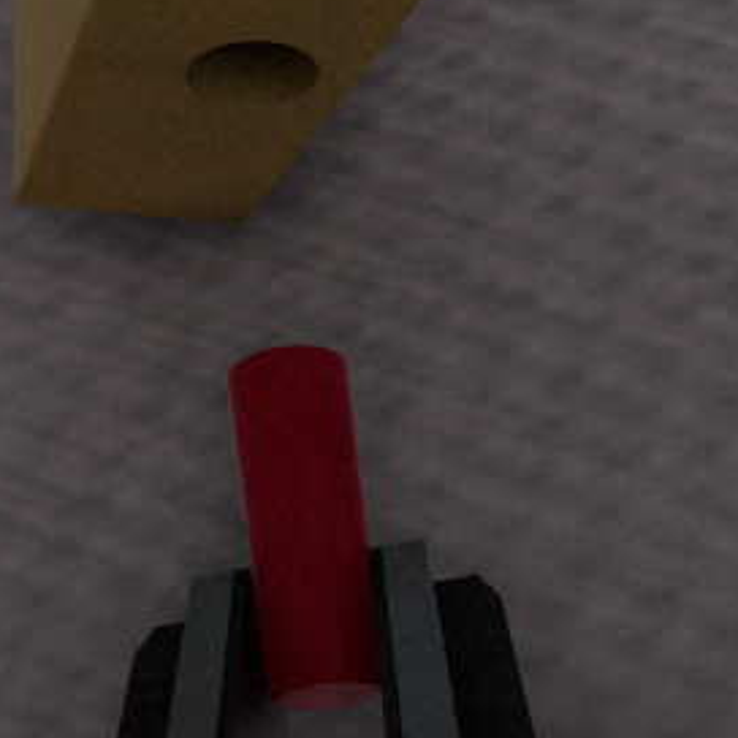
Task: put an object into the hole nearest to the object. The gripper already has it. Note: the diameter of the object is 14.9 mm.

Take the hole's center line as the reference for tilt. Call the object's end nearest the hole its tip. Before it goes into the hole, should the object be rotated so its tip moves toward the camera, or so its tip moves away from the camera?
It should be rotated so its tip moves toward the camera.

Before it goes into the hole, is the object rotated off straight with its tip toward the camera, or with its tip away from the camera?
It's rotated with its tip away from the camera.

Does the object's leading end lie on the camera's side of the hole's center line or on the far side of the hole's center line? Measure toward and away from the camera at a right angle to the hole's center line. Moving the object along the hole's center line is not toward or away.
Far side

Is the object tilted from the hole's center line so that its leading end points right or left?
Left

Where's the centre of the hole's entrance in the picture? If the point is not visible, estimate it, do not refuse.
(252, 75)

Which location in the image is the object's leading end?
(287, 375)

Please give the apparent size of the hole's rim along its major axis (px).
133 px

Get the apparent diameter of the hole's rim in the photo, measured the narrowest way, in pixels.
66 px

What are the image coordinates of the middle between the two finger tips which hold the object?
(326, 657)

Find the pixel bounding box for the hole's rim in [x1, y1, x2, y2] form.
[185, 41, 319, 106]

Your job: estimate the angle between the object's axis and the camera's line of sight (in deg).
62.7°

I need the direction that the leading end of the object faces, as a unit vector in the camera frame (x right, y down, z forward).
[-0.11, -0.90, 0.42]

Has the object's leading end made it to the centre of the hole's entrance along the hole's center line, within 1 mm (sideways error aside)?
No

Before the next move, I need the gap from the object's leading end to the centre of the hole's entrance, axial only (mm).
37.0 mm

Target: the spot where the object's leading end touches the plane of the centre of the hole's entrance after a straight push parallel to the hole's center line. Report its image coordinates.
(274, 100)

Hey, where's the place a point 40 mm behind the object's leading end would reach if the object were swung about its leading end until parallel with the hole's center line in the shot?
(302, 706)
